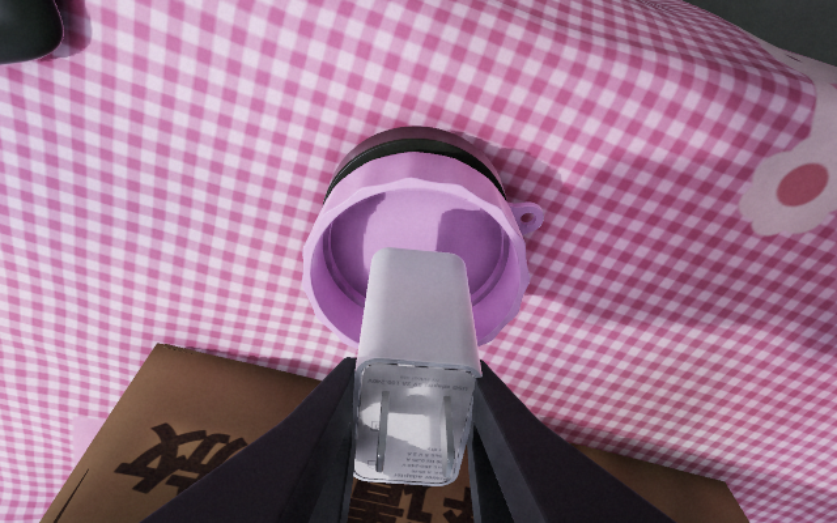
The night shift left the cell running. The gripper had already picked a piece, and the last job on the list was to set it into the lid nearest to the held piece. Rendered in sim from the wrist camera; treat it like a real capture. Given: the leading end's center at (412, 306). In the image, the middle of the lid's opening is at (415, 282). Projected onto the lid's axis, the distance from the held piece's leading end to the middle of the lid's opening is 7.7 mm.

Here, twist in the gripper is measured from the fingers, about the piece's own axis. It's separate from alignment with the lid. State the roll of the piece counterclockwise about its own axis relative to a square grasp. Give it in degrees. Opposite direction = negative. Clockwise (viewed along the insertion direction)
-6

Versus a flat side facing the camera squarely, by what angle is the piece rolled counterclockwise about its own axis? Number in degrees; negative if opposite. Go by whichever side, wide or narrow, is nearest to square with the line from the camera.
-6

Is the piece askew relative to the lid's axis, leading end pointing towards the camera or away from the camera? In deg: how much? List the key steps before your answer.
Leading end at (412, 306)
50 mm back along its center line: (410, 453)
If it were straight, that would be at (408, 456)
The difference has a component of 3.0 px towards the camera
At about 2.96 px/mm, that's 3.0 / 2.96 = 1.0 mm
Its rear end leans asin(1.0 / 50) = 1° that way, so its leading end points away from the camera
Final answer: away, 1°

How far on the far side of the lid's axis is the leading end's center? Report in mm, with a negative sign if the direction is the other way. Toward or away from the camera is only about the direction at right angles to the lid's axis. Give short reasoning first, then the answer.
Leading end at (412, 306), lid at (415, 282)
Gap along the axis ≈ 7.7 mm
Pushed straight in, it lands at (413, 290)
Its miss has a component of 7.8 px away from the camera
Scale that way ≈ 2.65 px/mm
Offset = 7.8 / 2.65 = 2.9 mm
Final answer: 2.9

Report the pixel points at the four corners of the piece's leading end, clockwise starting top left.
(373, 242), (468, 252), (446, 360), (364, 353)

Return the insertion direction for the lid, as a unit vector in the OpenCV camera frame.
[0.01, -0.55, 0.83]

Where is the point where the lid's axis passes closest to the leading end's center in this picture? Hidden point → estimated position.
(414, 298)

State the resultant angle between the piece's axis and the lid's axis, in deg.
1°
